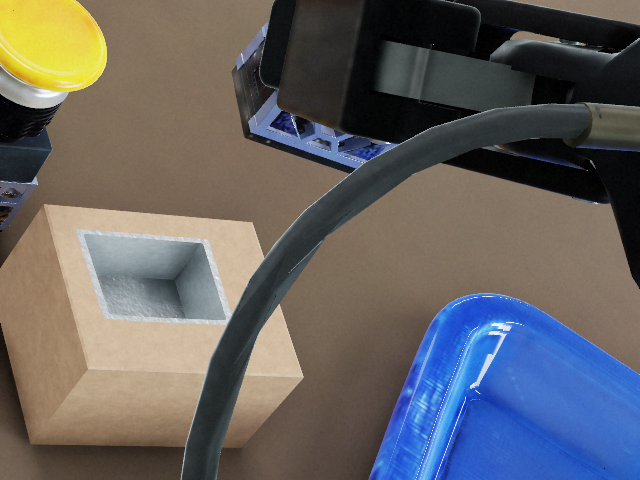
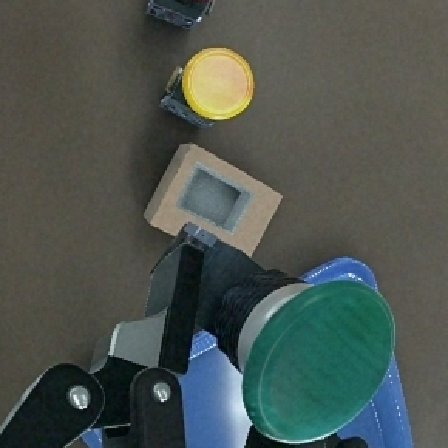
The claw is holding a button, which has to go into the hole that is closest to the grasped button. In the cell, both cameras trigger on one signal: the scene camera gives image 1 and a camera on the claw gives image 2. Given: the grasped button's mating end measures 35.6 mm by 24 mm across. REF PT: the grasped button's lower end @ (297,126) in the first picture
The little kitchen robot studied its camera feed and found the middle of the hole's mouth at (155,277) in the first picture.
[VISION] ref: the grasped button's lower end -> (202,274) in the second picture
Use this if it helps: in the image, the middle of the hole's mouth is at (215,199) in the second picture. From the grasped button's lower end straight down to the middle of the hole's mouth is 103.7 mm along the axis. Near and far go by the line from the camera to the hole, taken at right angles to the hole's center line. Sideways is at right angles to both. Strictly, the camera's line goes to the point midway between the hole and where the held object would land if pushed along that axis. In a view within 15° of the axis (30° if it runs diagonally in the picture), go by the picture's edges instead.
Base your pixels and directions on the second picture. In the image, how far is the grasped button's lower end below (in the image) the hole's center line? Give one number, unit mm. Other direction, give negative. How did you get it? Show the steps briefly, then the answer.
Leading end at (202,274), hole at (215,199)
Gap along the axis ≈ 103.7 mm
Pushed straight in, it lands at (160,227)
Its miss has a component of 25.1 px toward the bottom of the picture
Scale that way ≈ 1.62 px/mm
Offset = 25.1 / 1.62 = 15.5 mm
Final answer: 15.5
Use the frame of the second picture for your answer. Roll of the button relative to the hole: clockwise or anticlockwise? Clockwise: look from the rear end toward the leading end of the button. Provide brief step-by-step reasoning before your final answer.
Across its leading end, its midline runs from (184,298) to (220,250)
Matched to the hole, that would run from (189,300) to (215,247)
So it's rolled about 11° clockwise
Final answer: Clockwise
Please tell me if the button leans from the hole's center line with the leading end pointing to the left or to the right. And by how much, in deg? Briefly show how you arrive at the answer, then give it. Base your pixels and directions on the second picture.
Leading end at (202,274)
50 mm back along its center line: (265,326)
If it were straight, that would be at (250,326)
The difference has a component of 16.2 px to the right
At about 3.62 px/mm, that's 16.2 / 3.62 = 4.5 mm
Its rear end leans asin(4.5 / 50) = 5° that way, so its leading end points to the left
Final answer: Left, 5 degrees
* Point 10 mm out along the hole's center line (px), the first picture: (171,257)
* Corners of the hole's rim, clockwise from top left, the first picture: (83,233), (202,243), (227,321), (106,314)
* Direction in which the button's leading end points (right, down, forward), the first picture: [-0.55, 0.60, 0.58]
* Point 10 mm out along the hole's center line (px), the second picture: (219,200)
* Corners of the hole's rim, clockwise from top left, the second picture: (198,164), (251,194), (231,232), (177,204)
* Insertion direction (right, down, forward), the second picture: [-0.34, -0.24, 0.91]
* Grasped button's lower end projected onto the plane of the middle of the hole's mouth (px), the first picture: (111,365)
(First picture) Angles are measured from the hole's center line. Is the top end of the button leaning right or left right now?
Right
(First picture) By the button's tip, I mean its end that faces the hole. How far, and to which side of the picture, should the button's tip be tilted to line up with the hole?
2° to the right
